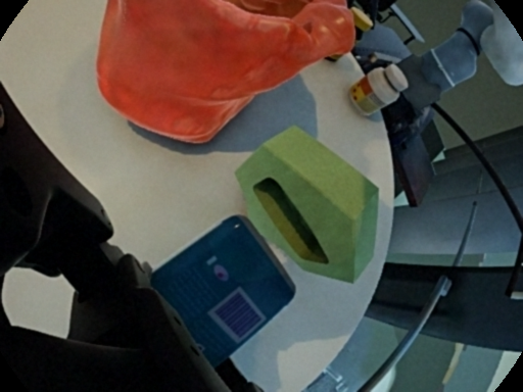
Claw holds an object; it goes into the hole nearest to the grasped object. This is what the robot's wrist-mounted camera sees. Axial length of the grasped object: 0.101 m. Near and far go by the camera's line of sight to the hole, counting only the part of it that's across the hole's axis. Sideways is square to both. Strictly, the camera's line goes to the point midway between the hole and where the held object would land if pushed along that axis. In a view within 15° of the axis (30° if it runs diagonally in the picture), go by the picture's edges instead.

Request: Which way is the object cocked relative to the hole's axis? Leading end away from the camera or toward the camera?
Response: Away
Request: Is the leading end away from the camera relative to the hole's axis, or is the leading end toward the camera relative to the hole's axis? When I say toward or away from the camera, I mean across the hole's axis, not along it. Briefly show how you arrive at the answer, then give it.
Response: Leading end at [263, 253], hole at [288, 224]
Gap along the axis ≈ 25.4 mm
Pushed straight in, it lands at [293, 226]
Its miss has a component of 2.2 px toward the camera
Scale that way ≈ 0.65 px/mm
Offset = 2.2 / 0.65 = 3.4 mm
So: Toward
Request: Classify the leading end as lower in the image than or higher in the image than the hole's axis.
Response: Lower
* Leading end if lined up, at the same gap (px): [259, 250]
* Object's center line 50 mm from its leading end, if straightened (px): [195, 308]
